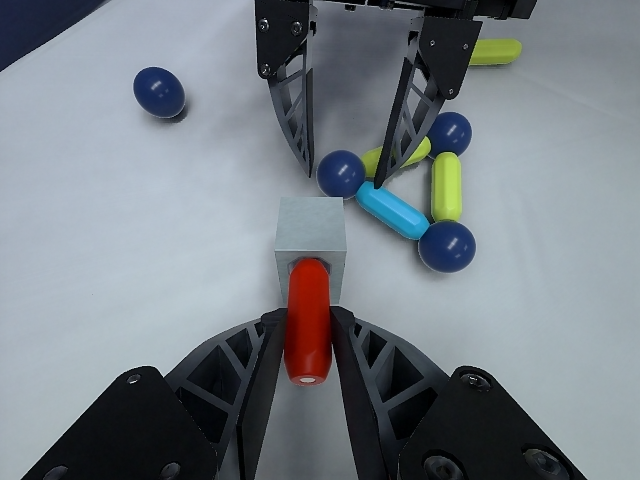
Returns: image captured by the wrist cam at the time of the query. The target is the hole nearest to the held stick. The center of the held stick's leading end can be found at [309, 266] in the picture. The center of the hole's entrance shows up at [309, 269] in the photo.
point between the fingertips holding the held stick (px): [308, 325]
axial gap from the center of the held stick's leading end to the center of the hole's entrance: 2 mm
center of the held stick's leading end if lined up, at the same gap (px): [309, 272]
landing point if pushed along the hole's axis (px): [309, 263]

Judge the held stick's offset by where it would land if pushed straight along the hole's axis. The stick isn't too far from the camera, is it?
No, it isn't.

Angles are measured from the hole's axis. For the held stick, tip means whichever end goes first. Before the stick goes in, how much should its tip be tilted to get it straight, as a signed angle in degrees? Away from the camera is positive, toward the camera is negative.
-2.6°

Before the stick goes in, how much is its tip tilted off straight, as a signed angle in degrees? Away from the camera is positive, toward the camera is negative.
+2.6°
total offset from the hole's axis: 6 mm
